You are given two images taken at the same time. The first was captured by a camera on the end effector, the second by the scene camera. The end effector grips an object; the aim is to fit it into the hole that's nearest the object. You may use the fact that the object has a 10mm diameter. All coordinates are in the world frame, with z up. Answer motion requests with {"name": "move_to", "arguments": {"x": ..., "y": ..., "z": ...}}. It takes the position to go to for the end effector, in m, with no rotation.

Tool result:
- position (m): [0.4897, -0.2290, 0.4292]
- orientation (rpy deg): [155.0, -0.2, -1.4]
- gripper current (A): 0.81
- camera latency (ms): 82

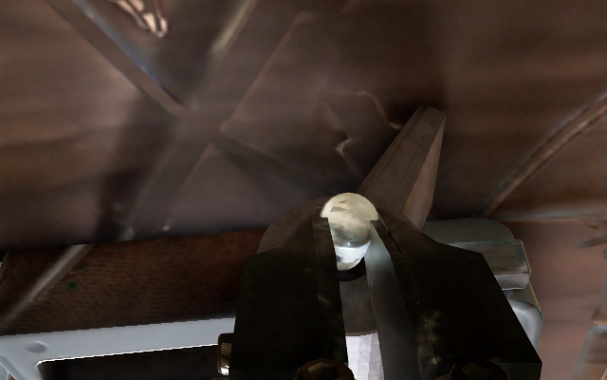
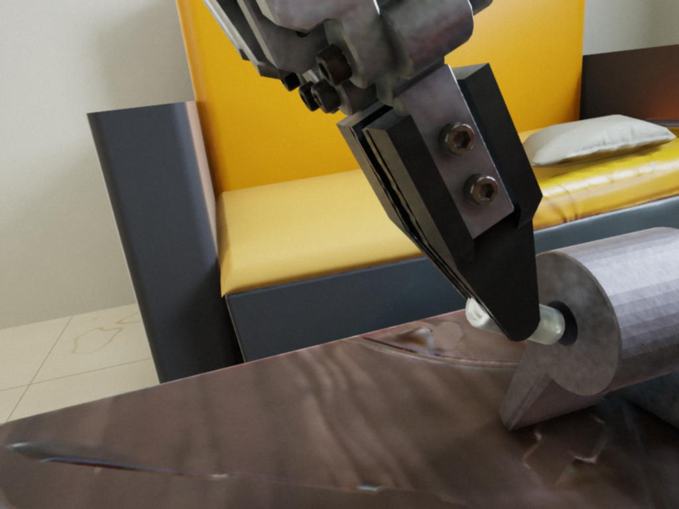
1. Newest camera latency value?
82 ms
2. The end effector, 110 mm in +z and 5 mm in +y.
{"name": "move_to", "arguments": {"x": 0.4897, "y": -0.2240, "z": 0.5392}}
